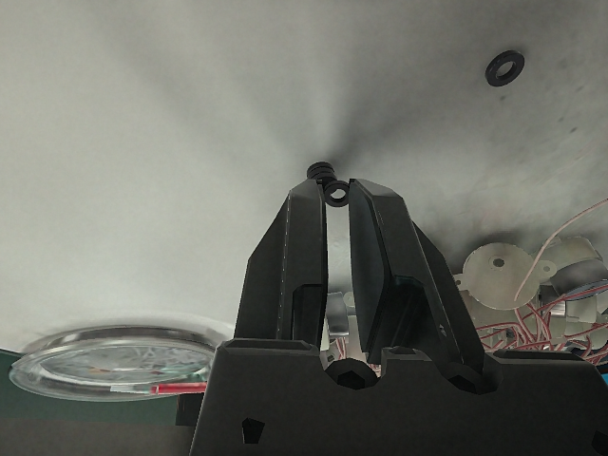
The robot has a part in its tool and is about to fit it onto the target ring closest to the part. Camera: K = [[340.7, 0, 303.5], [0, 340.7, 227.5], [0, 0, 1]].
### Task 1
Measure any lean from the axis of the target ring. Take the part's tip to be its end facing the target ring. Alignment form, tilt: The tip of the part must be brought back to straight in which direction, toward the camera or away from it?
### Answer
The tip must be brought back 15° toward the camera.
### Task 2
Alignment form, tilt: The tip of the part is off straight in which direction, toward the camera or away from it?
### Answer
The tip is off straight by 15° away from the camera.
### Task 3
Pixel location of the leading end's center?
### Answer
[337, 192]
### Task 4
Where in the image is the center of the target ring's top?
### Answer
[324, 187]
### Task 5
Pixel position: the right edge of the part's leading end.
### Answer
[352, 189]
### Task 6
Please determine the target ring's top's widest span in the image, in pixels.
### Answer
29 px
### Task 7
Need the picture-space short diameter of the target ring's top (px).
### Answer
19 px
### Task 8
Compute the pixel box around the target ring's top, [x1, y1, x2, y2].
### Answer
[310, 176, 339, 196]
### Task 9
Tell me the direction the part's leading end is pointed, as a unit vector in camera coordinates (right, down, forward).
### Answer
[0.03, -0.65, 0.76]
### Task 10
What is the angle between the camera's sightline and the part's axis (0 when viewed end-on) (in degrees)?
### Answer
35°
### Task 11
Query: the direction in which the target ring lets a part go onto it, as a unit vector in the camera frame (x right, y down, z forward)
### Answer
[-0.12, -0.80, 0.59]
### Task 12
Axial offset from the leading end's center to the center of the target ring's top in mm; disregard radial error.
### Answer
3 mm
